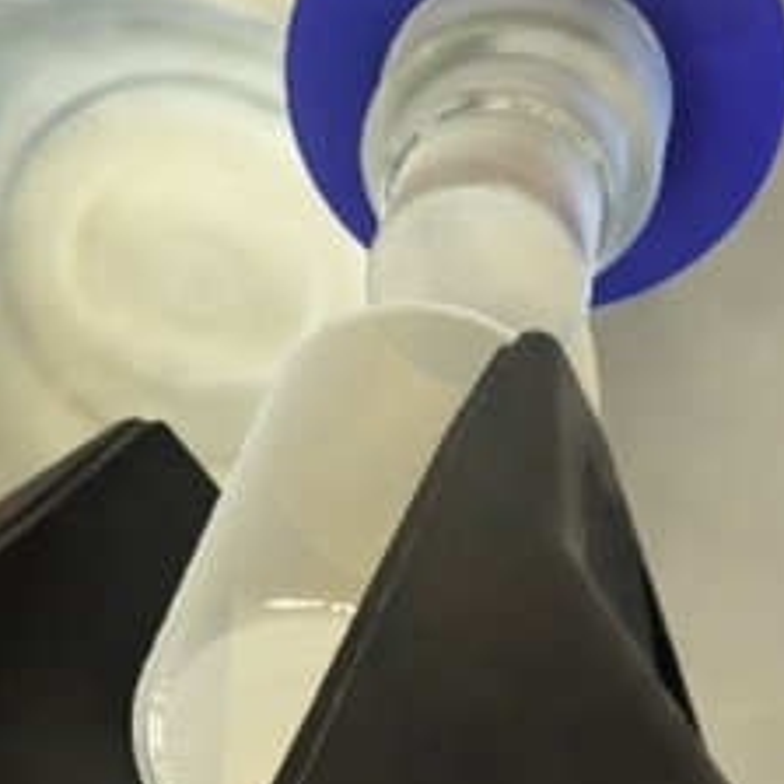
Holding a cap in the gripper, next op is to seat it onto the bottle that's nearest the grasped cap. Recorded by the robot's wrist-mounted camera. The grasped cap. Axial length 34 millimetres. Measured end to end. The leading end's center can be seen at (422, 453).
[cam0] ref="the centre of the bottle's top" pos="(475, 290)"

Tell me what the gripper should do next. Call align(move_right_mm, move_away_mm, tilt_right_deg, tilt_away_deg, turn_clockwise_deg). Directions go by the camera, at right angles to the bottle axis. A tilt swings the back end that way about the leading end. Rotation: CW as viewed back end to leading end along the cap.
align(0.7, -1.9, 1, 0, 0)
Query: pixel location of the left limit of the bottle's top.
(365, 262)
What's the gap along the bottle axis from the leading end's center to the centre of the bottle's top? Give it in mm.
23.2 mm
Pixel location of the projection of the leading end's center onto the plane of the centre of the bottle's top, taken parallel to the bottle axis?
(460, 310)
